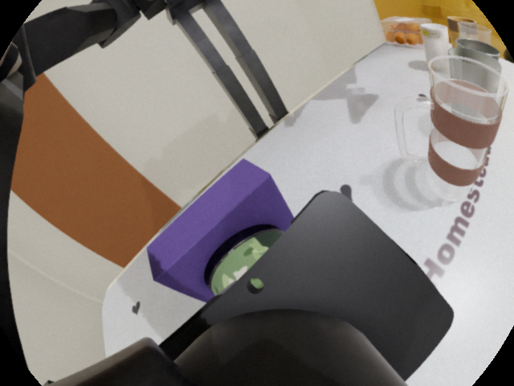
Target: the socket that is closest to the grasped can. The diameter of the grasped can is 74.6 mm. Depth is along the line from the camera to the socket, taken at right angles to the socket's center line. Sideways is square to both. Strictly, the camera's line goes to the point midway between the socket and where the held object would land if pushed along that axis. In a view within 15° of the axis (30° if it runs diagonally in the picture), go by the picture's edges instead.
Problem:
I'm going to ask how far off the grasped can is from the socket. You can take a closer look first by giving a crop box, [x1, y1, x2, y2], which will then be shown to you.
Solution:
[170, 180, 310, 320]
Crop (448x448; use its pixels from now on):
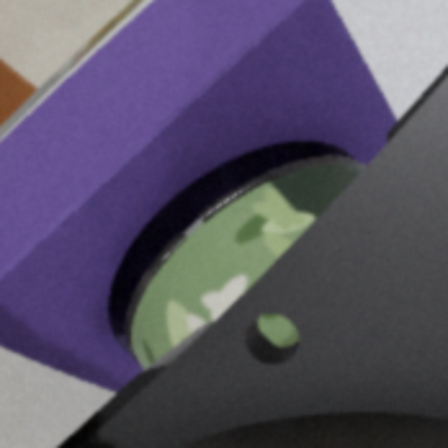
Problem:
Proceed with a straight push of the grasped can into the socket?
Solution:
Not yet. Swing the grasped can's back end 4° toward the viewer, pivoting on its leading end. Move the grasped can 0.0010 m to the left. Then guide it straight in.
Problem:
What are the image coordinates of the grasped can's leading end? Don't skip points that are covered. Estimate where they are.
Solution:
(261, 276)
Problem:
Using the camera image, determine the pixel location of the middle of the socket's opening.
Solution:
(249, 267)
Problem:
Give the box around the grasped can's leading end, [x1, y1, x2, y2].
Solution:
[123, 154, 378, 373]
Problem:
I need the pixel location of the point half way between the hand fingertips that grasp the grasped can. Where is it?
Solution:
(363, 379)
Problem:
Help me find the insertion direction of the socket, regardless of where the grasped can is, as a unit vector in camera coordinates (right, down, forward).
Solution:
[-0.54, -0.41, 0.74]
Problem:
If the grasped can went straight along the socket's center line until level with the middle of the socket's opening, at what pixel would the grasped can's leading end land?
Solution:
(253, 265)
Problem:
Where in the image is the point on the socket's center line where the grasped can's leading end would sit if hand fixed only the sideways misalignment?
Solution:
(258, 278)
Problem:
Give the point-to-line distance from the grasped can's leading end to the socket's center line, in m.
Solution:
0.0011 m
